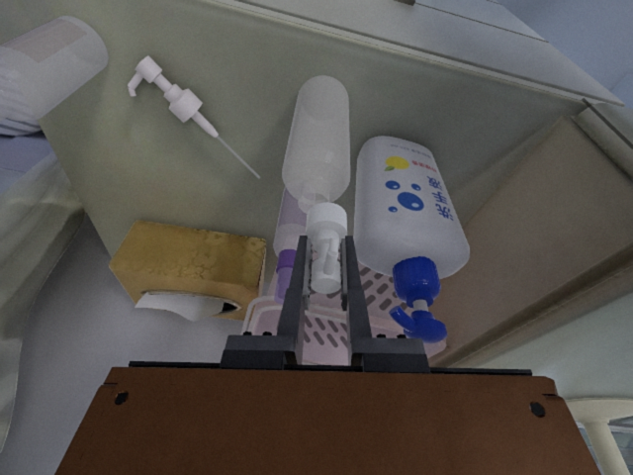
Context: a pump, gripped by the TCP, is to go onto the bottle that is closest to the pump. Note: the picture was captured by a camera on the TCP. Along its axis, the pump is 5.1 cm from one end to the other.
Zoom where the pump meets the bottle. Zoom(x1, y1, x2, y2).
zoom(270, 140, 440, 310)
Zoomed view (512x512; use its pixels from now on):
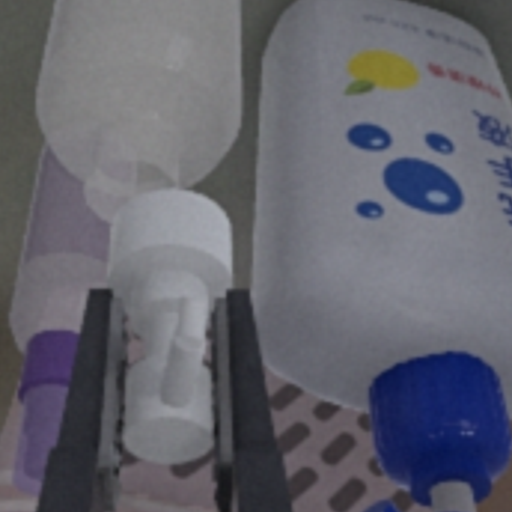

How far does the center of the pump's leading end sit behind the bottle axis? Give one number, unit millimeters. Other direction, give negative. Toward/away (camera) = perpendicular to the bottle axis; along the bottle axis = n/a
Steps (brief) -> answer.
Leading end at (170, 231), bottle at (135, 150)
Gap along the axis ≈ 14.6 mm
Pushed straight on, it lands at (173, 183)
Its miss has a component of 29.5 px away from the viewer
Scale that way ≈ 3.47 px/mm
Offset = 29.5 / 3.47 = 8.5 mm
Final answer: 8.5

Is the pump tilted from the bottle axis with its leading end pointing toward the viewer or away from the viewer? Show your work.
If it were straight, the pump would be seen about 46° from end-on
It's seen about 44° from end-on
Its tail end leans 46 - 44 = 2° toward the viewer, so its leading end points away from the viewer
Final answer: Away

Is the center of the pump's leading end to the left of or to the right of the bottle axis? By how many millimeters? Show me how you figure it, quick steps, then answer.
Leading end at (170, 231), bottle at (135, 150)
Gap along the axis ≈ 14.6 mm
Pushed straight on, it lands at (173, 183)
Its miss has a component of 40.4 px to the right
Scale that way ≈ 4.63 px/mm
Offset = 40.4 / 4.63 = 8.7 mm
Final answer: Right, 8.7 mm

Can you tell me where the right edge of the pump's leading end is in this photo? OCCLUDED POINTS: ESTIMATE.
(230, 233)

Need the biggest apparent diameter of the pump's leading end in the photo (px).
120 px

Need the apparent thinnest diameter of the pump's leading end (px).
86 px

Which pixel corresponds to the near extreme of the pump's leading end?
(174, 185)

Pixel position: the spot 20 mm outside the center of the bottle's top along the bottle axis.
(128, 217)

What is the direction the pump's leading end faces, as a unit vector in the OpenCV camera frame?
[0.02, -0.74, 0.67]
